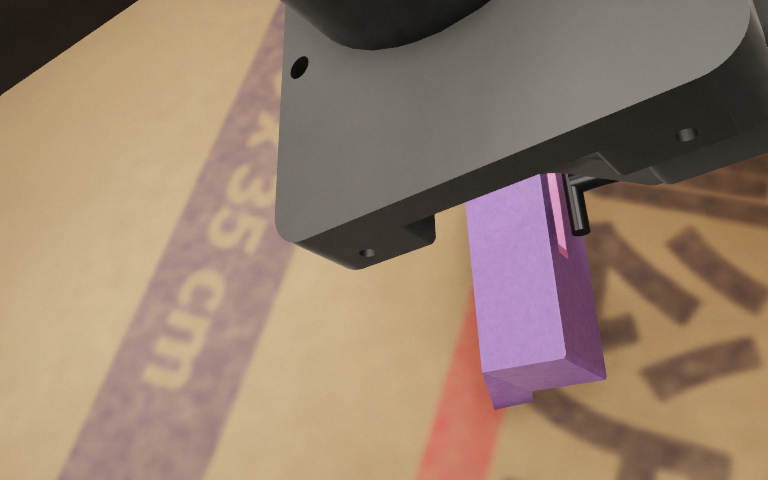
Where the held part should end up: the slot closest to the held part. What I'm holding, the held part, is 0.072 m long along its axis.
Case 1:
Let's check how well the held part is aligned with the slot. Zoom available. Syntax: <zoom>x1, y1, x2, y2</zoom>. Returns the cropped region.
<zoom>450, 40, 670, 260</zoom>
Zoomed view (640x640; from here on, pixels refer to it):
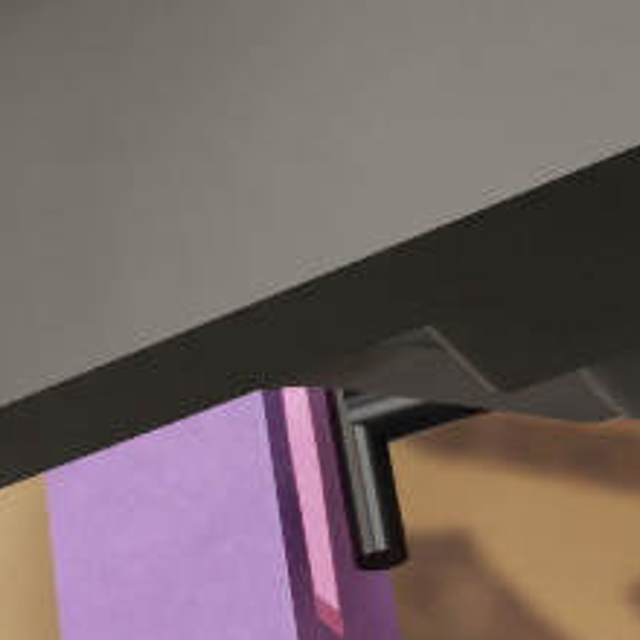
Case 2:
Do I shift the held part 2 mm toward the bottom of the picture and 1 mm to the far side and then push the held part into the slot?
No. Swing the held part's tail end 2.4° to the near side, pivoting on its leading end. Then make that move, and slide it straight in.
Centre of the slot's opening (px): (304, 453)
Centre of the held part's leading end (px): (329, 425)
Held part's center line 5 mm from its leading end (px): (383, 409)
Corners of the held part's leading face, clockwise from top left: (298, 281), (312, 301), (361, 575), (347, 559)
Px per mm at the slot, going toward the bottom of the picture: 11.0
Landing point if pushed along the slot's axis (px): (295, 435)
